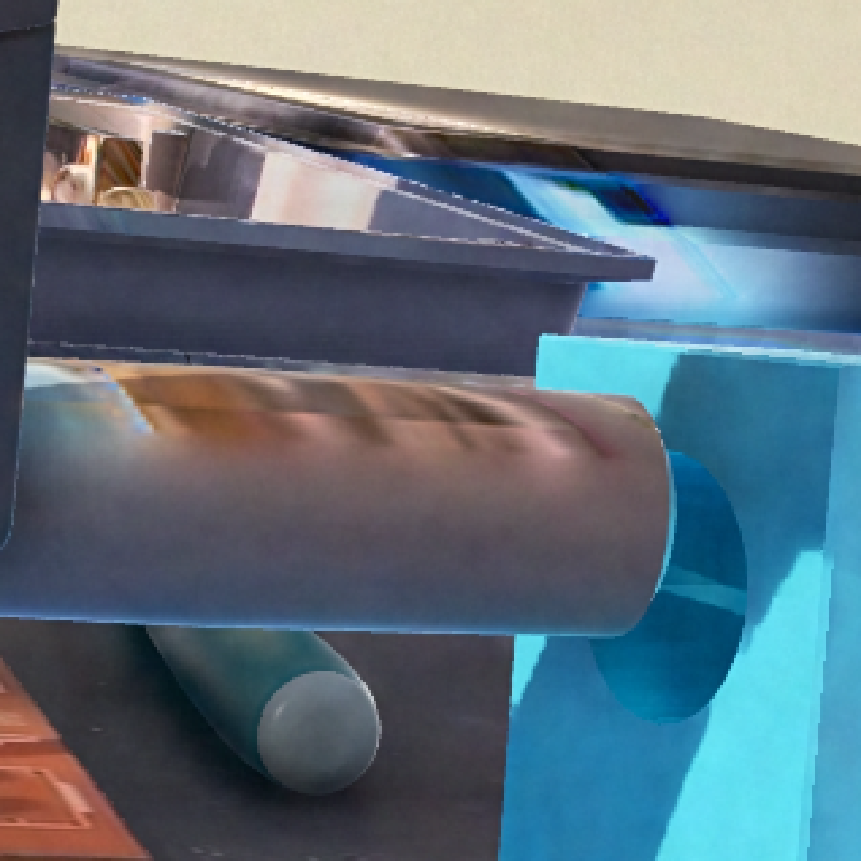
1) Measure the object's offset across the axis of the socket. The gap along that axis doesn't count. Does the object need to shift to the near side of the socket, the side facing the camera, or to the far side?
far
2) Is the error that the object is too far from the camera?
No
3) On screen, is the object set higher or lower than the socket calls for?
higher
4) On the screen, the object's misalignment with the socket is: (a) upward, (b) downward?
(a) upward
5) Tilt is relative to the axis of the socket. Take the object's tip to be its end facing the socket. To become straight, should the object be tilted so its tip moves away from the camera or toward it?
It should be tilted so its tip moves away from the camera.
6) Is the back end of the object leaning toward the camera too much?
No
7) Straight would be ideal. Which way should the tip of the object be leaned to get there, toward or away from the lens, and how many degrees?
Away from the lens, 12°
